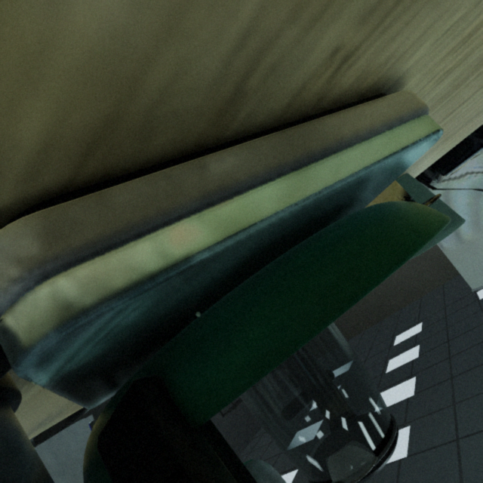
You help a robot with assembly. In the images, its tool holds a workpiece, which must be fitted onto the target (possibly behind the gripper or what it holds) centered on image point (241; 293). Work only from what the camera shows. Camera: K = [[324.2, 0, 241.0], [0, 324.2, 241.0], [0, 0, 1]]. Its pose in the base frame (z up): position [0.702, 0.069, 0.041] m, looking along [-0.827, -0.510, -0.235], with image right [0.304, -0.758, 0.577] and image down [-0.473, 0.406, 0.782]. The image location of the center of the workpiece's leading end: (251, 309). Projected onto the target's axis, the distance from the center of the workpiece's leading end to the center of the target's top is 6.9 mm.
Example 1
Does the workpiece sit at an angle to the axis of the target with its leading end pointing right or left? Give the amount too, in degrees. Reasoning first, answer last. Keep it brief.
Leading end at (251, 309)
20 mm back along its center line: (276, 343)
If it were straight, that would be at (275, 343)
The difference has a component of 0.8 px right
At about 2.05 px/mm, that's 0.8 / 2.05 = 0.4 mm
Its tail end leans asin(0.4 / 20) = 1° that way, so its leading end points left
So: Left, 1°
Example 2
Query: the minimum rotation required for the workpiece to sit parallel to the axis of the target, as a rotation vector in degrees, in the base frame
[0, -4, 0]
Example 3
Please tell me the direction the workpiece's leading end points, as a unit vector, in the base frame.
[-0.06, -0.01, -1.00]
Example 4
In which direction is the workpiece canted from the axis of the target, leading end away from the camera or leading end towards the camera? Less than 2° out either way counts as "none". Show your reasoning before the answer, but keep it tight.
If it were straight, the workpiece would be seen about 87° from end-on
It's seen about 84° from end-on
Its tail end leans 87 - 84 = 3° towards the camera, so its leading end points away from the camera
So: Away
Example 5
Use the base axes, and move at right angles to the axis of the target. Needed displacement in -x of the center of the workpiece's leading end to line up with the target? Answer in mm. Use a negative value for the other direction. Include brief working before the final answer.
Move right ≈ 0.8 mm, along [0.44, -0.90, 0.00]
Move away from the camera ≈ -24.8 mm, along [-0.90, -0.44, 0.00]
x: 0.8 × 0.44 + -24.8 × -0.9 = 22.7 mm
So: -22.7
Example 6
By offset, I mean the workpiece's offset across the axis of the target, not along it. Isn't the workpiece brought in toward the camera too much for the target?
No
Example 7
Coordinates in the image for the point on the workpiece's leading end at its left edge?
(124, 406)
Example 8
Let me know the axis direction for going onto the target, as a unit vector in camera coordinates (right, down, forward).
[-0.58, -0.78, 0.24]
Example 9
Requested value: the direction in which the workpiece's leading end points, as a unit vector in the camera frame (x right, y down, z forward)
[-0.59, -0.75, 0.29]
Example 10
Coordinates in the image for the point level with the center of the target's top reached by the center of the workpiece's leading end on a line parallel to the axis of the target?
(243, 298)
